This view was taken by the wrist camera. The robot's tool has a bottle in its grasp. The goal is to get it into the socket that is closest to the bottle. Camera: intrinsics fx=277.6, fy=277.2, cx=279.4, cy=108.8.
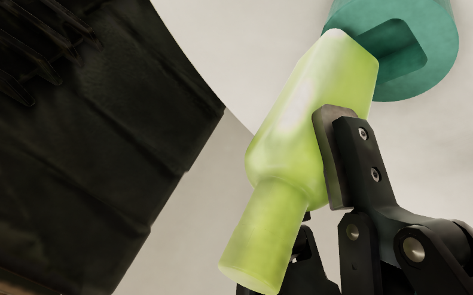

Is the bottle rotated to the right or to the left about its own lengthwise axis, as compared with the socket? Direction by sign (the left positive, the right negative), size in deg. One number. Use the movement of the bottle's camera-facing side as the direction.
16
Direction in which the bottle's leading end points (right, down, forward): [0.35, -0.66, 0.66]
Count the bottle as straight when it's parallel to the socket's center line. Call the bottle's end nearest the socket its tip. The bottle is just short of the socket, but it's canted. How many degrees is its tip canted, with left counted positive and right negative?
-3°
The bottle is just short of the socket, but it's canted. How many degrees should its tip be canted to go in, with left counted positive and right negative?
+3°
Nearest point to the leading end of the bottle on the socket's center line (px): (381, 67)
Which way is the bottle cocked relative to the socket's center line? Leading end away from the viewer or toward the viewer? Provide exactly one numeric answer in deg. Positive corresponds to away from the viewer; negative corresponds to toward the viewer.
2
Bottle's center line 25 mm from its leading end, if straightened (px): (329, 92)
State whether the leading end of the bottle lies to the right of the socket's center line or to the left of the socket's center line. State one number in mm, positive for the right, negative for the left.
-25.2
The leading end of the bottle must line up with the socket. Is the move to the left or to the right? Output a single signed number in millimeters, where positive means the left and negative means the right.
-25.2
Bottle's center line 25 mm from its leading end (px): (326, 90)
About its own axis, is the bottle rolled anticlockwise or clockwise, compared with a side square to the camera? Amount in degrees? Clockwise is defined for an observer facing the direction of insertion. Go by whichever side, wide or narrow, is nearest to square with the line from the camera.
Clockwise, 24 degrees
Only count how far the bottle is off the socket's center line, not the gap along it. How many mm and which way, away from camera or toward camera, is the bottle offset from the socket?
1.6 mm away from the camera.
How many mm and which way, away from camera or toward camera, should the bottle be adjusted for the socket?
1.6 mm toward the camera.
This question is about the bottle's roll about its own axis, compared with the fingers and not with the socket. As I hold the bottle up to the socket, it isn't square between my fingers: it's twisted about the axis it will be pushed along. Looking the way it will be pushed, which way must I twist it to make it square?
Clockwise
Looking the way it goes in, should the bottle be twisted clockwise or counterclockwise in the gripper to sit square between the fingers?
It should be twisted clockwise in the gripper.
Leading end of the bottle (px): (336, 64)
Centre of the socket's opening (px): (382, 55)
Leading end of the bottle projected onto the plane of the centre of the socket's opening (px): (339, 53)
